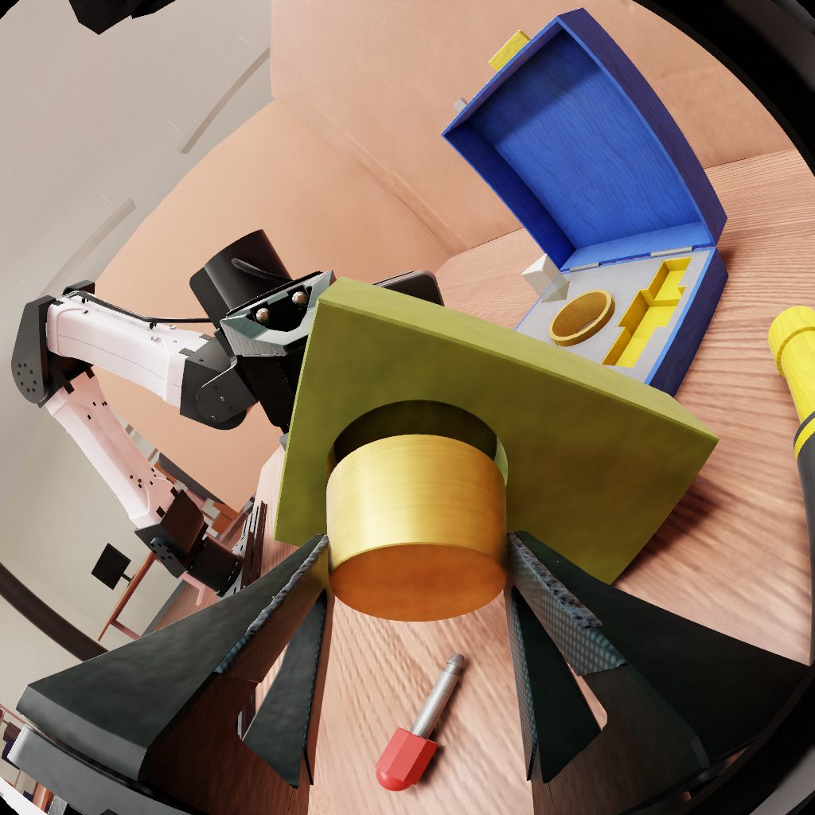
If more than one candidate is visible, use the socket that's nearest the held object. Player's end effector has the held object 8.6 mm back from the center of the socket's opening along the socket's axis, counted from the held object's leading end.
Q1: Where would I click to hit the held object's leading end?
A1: (416, 501)
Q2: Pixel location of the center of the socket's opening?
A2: (417, 482)
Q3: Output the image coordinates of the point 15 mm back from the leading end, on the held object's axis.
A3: (417, 545)
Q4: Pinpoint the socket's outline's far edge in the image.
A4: (419, 544)
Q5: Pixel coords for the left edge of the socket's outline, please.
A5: (326, 485)
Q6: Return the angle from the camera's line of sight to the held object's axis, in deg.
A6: 50
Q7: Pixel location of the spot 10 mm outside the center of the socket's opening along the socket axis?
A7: (418, 504)
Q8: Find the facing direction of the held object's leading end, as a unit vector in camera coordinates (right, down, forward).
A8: [0.00, -0.60, 0.80]
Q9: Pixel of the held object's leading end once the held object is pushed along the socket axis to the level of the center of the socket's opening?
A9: (415, 482)
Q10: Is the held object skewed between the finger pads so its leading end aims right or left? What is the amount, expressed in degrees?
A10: 0°
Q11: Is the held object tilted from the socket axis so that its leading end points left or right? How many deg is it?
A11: 1° right
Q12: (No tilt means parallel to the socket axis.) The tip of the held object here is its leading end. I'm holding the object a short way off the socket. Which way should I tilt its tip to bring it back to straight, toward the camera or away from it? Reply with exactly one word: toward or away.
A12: away
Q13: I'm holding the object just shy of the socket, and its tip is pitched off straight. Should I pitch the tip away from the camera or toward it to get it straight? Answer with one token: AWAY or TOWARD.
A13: AWAY
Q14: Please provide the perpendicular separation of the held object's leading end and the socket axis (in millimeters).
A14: 0.5
